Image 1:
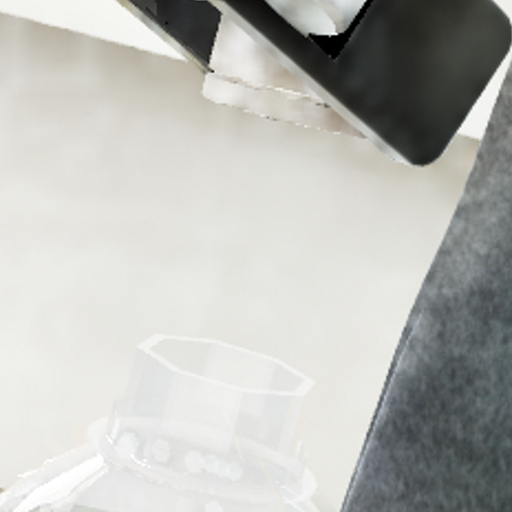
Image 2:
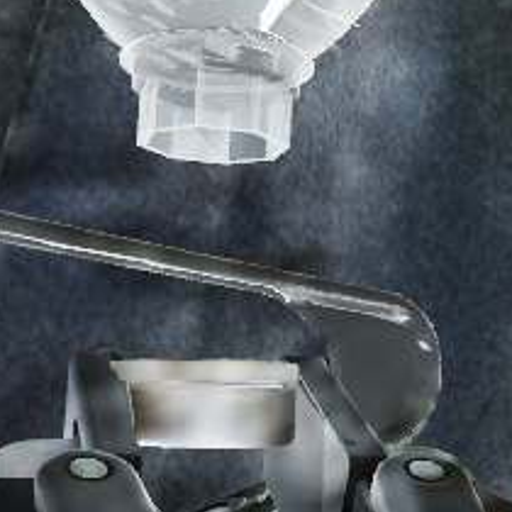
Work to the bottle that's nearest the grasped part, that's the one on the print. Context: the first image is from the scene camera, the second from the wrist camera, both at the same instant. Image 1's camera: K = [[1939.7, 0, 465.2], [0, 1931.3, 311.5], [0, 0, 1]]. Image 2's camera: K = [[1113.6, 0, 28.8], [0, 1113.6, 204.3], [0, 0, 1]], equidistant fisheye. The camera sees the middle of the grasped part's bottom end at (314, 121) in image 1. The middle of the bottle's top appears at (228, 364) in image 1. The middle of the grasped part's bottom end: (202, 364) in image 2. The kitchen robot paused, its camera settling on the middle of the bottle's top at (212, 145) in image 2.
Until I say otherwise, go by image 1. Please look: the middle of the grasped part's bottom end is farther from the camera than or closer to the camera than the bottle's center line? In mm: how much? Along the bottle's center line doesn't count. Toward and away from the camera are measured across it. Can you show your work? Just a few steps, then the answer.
Image 1: leading end at (314, 121), bottle at (228, 364)
Image 2: leading end at (202, 364), bottle at (212, 145)
Let g be the gap along the axis, d the offset away from image 1's camera, and s the offset to the right in image 1
s ≈ 2.5 mm
In image 1 it looks 32.0 mm out along the axis: 0.97 g + 0.24 d = 32.0
In image 2 it looks 0.7 mm across the axis (right is positive): 0.69 d - 0.73 s = 0.7
Solving: g = 32.1 mm, d = 3.7 mm
Answer: 3.7 mm farther
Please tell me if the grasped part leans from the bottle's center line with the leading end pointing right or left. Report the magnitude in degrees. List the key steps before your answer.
Leading end at (314, 121)
10 mm back along its center line: (332, 42)
If it were straight, that would be at (335, 43)
The difference has a component of 3.3 px left
At about 8.15 px/mm, that's 3.3 / 8.15 = 0.4 mm
Its tail end leans asin(0.4 / 10) = 2° that way, so its leading end points right
Answer: 2° right
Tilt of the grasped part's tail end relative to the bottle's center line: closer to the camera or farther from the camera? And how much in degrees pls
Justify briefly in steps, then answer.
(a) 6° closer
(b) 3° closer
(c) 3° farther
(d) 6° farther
If it were straight, the grasped part would be seen about 84° from end-on
It's seen about 87° from end-on
Its tail end leans 87 - 84 = 3° farther from the camera, so its leading end points closer to the camera
Answer: c
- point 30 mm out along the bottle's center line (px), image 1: (289, 135)
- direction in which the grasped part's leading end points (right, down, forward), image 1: [-0.23, 0.96, 0.14]
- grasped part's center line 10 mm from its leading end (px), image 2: (200, 432)
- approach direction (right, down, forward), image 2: [0.09, -0.98, 0.18]
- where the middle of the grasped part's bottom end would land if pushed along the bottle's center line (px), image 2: (216, 152)
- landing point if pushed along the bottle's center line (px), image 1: (249, 363)
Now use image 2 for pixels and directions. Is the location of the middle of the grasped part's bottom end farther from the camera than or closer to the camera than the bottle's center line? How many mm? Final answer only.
4.4 mm farther
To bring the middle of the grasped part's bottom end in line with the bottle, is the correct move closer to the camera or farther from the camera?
closer
